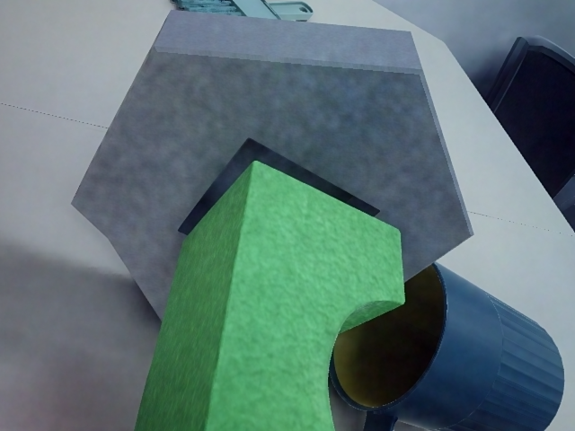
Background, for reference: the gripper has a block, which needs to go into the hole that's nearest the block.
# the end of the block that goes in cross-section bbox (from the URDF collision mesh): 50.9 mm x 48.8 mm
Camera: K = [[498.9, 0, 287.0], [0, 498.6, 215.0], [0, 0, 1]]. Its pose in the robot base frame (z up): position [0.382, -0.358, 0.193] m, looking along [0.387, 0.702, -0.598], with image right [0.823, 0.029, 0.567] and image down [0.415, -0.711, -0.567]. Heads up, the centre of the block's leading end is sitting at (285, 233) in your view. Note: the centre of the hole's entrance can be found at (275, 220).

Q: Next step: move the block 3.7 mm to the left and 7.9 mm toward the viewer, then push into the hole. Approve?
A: No. That move goes the wrong way. Swing the block's back end 3° to the right and 9° toward the viewer, pivoting on its leading end. Move the block 3.7 mm to the left and 7.9 mm away from the viewer. Then guide it straight in.

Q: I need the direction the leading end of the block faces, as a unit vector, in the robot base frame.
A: [-0.03, 0.99, 0.16]

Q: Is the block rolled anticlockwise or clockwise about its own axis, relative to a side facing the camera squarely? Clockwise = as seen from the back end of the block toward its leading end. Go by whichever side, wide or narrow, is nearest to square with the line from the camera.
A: clockwise

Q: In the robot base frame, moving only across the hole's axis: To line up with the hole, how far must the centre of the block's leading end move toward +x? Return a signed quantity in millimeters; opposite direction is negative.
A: 1.1

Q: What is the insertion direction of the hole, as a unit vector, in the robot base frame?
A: [0.00, 1.00, 0.00]
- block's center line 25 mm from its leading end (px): (277, 306)
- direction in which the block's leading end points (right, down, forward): [0.10, -0.80, 0.59]
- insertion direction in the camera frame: [0.03, -0.71, 0.70]
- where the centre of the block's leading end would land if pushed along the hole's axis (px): (287, 204)
